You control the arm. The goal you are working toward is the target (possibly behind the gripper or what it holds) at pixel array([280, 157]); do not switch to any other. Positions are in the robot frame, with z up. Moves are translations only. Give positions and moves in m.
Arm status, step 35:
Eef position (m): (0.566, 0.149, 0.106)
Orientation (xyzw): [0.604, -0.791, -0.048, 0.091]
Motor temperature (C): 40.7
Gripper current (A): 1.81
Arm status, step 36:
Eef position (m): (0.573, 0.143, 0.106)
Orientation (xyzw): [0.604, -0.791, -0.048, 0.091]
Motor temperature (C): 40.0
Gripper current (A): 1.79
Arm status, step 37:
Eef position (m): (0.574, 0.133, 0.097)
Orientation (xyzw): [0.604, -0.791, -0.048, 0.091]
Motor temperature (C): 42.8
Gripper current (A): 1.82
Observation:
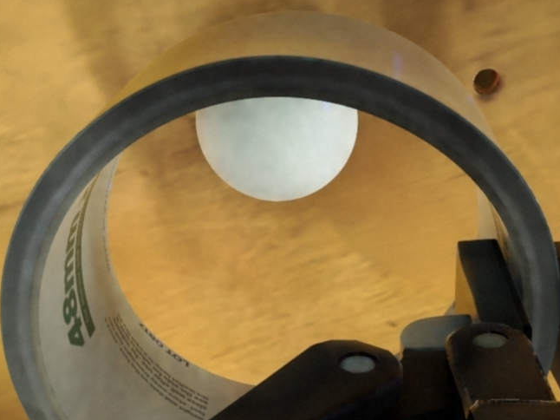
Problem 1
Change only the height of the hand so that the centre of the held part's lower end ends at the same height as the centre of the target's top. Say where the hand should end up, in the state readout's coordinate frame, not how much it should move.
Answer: (0.574, 0.133, 0.073)
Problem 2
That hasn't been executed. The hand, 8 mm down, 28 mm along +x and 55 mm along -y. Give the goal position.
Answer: (0.602, 0.078, 0.089)
